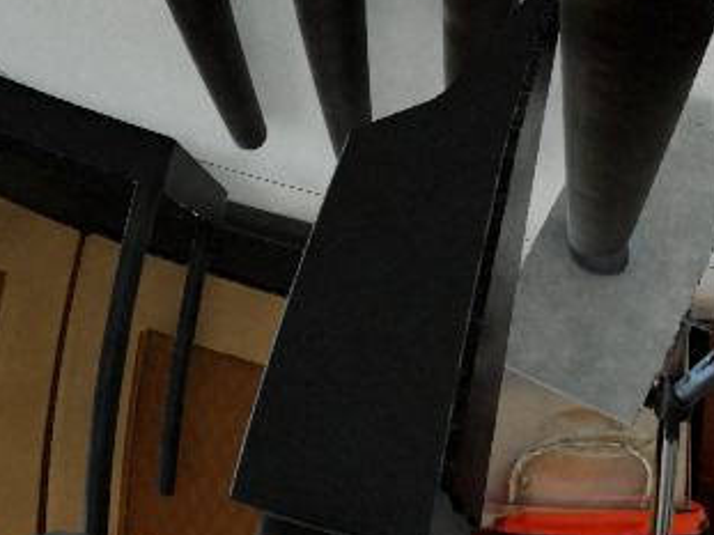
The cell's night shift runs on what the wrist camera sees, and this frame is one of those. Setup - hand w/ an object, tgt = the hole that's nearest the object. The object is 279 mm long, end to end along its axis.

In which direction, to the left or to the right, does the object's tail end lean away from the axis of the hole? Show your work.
Leading end at x=599, y=228
50 mm back along its center line: x=606, y=185
If it were straight, that would be at x=620, y=189
The difference has a component of 14.0 px to the left
At about 4.64 px/mm, that's 14.0 / 4.64 = 3.0 mm
Its tail end leans asin(3.0 / 50) = 3° that way, so its leading end points to the right
Answer: Left

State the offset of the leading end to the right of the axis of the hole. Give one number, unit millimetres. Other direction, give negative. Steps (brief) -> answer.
Leading end at x=599, y=228, hole at x=605, y=239
Gap along the axis ≈ 3.3 mm
Pushed straight in, it lands at x=598, y=229
Its miss has a component of 7.6 px to the left
Scale that way ≈ 3.49 px/mm
Offset = 7.6 / 3.49 = 2.2 mm
Answer: -2.2

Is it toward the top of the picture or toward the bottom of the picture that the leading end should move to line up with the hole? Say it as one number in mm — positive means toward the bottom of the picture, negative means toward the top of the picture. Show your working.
Leading end at x=599, y=228, hole at x=605, y=239
Gap along the axis ≈ 3.3 mm
Pushed straight in, it lands at x=598, y=229
Its miss has a component of 8.9 px toward the top of the picture
Scale that way ≈ 3.4 px/mm
Offset = 8.9 / 3.4 = 2.6 mm
Answer: 2.6

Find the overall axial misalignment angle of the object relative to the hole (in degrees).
4
